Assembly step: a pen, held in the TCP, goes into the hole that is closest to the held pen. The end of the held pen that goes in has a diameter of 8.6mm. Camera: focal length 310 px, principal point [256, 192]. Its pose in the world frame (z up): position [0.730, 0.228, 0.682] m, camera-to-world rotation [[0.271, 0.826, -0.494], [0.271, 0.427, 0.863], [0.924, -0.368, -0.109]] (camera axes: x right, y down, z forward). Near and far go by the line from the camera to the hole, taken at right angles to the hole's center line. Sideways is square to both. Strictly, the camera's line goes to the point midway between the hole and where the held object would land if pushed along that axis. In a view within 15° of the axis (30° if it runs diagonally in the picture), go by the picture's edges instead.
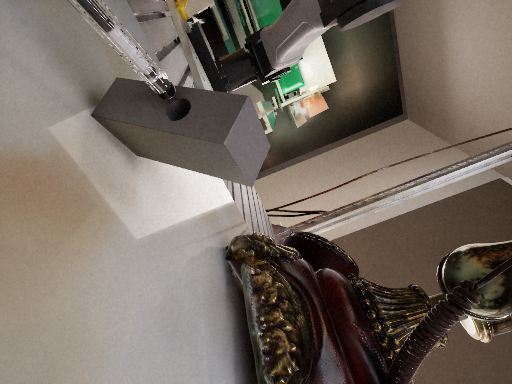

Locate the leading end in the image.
[169, 93]
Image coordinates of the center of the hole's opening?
[178, 109]
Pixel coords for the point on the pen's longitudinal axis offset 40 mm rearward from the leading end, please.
[101, 18]
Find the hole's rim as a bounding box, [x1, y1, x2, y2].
[165, 98, 190, 120]
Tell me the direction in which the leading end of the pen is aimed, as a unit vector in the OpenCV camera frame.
[0.35, 0.38, 0.86]
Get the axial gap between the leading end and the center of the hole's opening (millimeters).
1.8 mm
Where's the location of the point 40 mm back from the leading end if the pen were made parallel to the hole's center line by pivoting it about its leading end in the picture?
[109, 12]
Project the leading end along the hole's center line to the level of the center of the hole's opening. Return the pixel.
[171, 96]
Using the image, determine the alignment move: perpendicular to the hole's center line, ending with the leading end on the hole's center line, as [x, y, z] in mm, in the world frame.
[9.9, 0.0, 2.0]
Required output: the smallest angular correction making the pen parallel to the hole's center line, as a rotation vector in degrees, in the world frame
[-5, 0, -1]
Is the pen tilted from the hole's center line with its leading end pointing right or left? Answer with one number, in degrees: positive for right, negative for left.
5
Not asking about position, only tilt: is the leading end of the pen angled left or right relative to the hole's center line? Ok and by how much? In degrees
right, 5°
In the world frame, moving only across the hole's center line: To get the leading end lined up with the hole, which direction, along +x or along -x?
+x
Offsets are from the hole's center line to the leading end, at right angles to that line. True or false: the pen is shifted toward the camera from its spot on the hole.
False
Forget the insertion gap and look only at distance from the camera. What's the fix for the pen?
Move it toward the camera.
